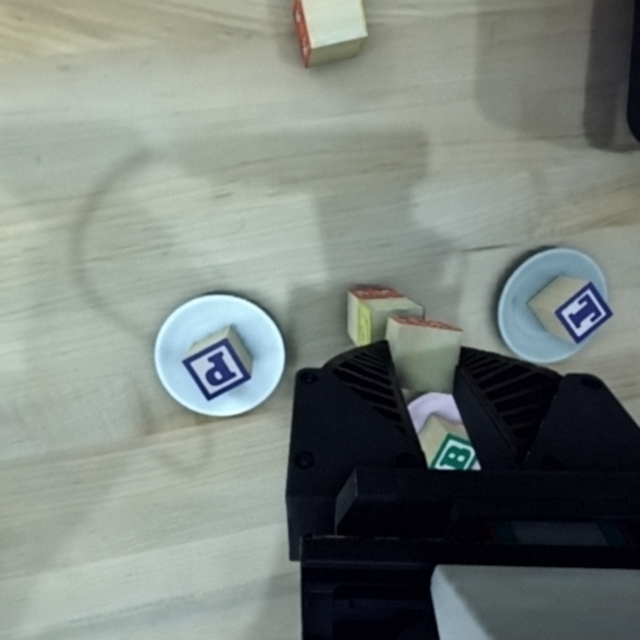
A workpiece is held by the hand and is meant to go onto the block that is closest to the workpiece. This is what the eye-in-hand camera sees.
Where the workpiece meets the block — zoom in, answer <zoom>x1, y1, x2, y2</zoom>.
<zoom>360, 280, 480, 400</zoom>
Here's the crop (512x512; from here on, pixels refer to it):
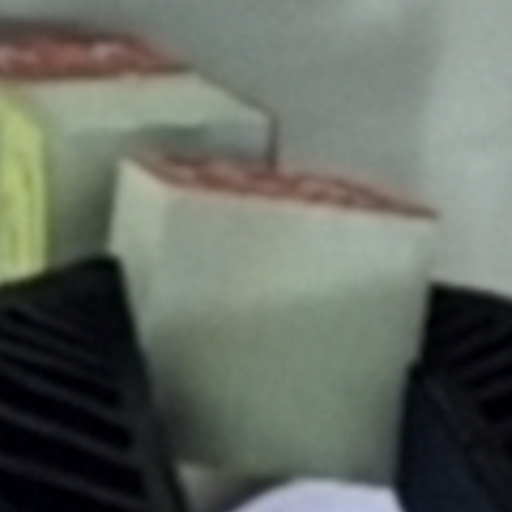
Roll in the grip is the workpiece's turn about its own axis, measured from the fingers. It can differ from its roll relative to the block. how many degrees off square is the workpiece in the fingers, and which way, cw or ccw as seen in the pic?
5.9° cw
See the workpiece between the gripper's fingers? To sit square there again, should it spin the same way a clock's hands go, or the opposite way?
It should spin the opposite way to a clock's hands, by 5.9°.
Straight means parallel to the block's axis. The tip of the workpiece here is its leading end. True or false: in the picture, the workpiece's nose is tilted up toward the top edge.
False
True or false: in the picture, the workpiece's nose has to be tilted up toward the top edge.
True
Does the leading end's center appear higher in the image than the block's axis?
no
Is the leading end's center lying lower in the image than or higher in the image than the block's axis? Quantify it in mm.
lower, 4.5 mm
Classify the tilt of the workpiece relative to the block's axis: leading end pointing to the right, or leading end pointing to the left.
right
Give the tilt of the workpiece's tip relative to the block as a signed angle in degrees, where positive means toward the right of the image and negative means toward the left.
+7.5°
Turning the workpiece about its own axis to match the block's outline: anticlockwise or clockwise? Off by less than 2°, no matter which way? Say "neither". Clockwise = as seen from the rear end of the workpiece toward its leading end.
anticlockwise
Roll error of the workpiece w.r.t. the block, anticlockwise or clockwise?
clockwise
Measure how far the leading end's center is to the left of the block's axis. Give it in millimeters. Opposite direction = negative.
-5.7
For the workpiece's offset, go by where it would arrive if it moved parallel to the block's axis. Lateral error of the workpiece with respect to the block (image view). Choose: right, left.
Right
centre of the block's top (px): (160,236)
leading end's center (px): (222,287)
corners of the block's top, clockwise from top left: (43,132), (277,117), (271,335), (44,353)
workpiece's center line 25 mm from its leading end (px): (273,329)
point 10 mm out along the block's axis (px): (186,259)
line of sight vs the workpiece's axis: 16.2°
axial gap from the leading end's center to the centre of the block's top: 7.3 mm
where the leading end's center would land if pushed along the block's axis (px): (202,269)
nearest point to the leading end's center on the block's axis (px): (178,253)
